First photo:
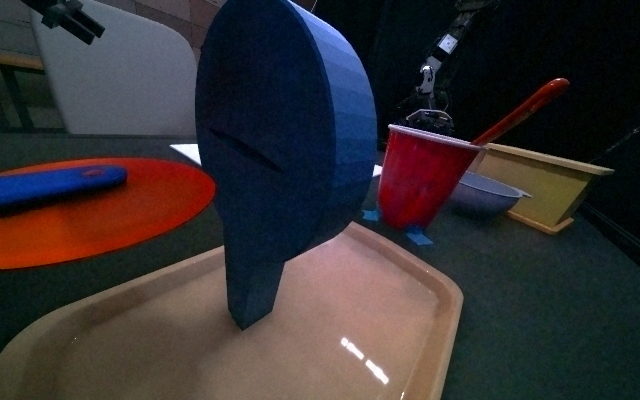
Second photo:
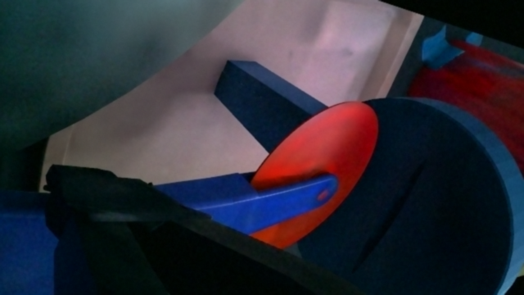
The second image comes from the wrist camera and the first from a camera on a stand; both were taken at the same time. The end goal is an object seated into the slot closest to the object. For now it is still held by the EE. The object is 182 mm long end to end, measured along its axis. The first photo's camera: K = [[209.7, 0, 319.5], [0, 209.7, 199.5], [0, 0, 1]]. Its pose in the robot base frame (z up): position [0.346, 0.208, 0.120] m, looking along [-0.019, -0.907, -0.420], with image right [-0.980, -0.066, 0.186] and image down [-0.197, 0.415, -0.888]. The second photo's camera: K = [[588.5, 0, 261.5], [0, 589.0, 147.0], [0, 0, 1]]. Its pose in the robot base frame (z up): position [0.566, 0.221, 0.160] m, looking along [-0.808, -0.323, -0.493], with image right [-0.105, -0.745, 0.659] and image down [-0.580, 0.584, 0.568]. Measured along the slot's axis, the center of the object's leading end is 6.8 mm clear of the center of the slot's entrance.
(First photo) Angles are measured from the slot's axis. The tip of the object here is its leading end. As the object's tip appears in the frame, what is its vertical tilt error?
Tip tilted up
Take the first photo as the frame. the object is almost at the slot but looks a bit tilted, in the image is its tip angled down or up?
its tip is angled up.
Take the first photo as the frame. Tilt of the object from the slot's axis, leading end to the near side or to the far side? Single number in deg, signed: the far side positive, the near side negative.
-2
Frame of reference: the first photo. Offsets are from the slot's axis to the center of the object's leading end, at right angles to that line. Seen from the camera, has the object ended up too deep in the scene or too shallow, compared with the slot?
Too deep
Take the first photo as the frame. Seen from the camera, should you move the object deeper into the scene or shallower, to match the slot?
Shallower
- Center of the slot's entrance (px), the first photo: [239, 146]
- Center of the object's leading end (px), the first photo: [209, 176]
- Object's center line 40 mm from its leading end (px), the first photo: [47, 201]
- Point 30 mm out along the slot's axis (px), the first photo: [127, 148]
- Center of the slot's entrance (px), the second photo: [387, 219]
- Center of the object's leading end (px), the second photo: [361, 174]
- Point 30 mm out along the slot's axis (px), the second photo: [342, 235]
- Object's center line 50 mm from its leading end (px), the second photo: [266, 186]
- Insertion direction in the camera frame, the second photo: [0.64, -0.08, 0.77]
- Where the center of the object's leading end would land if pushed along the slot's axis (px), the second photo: [370, 172]
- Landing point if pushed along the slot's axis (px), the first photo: [226, 174]
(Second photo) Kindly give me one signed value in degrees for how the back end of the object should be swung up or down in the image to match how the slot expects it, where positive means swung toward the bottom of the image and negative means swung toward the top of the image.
+3°
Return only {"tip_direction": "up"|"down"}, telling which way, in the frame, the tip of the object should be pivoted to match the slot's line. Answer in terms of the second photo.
{"tip_direction": "up"}
